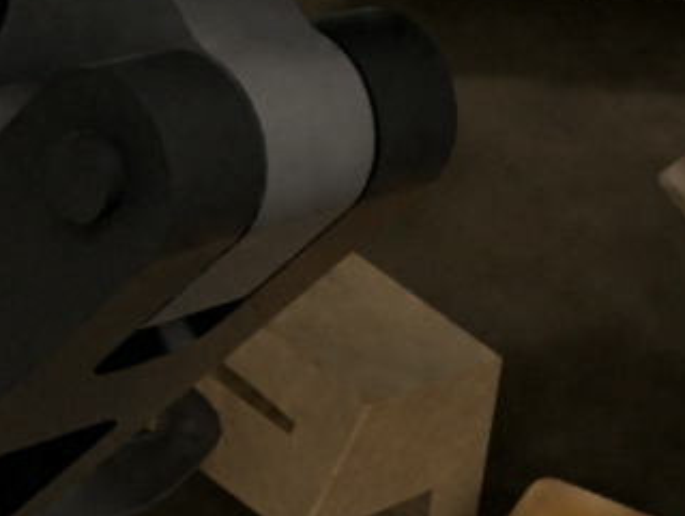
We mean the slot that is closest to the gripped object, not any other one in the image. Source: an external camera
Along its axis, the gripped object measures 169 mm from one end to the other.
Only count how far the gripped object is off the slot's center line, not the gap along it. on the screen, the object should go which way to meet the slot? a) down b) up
b

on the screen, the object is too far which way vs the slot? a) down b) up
a

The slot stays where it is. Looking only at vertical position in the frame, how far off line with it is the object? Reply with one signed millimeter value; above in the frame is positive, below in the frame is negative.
-1.3 mm

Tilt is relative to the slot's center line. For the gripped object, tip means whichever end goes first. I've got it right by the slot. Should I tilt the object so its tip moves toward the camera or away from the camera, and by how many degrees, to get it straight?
Tip away from the camera, 12°

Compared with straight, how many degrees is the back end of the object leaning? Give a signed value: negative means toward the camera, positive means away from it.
+12°

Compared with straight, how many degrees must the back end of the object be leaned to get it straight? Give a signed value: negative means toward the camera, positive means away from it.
-12°

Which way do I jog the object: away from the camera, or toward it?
toward

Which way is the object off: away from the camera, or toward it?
away
